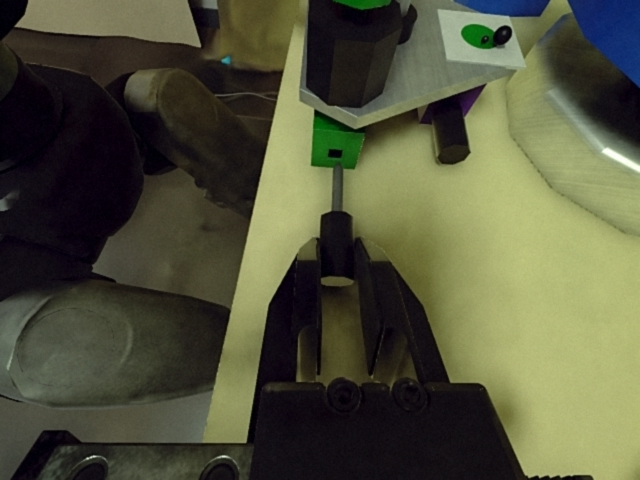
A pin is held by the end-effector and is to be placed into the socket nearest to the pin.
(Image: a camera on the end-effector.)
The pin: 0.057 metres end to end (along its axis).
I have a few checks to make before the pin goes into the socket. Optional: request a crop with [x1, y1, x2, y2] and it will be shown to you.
[280, 130, 380, 230]
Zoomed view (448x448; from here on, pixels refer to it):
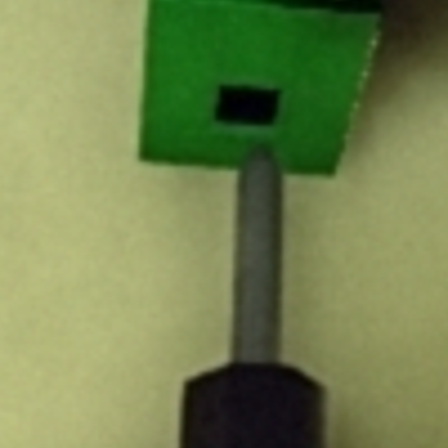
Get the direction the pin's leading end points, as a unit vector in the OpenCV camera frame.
[0.05, -0.92, 0.40]
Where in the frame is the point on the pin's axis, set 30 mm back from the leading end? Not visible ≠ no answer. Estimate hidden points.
[254, 403]
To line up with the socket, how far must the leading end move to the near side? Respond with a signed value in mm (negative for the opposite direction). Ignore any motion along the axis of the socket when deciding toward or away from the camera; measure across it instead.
+2.5
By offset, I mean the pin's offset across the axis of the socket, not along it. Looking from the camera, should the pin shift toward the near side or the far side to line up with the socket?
Near side
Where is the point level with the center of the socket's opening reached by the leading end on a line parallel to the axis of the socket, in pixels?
[261, 126]
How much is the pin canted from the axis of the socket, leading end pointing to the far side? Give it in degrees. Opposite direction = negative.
-0.1
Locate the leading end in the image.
[261, 147]
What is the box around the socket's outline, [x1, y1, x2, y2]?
[215, 87, 280, 132]
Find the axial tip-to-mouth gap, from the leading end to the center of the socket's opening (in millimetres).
2.7 mm
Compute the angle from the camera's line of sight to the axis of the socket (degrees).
50.3 degrees
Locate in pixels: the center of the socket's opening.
[247, 110]
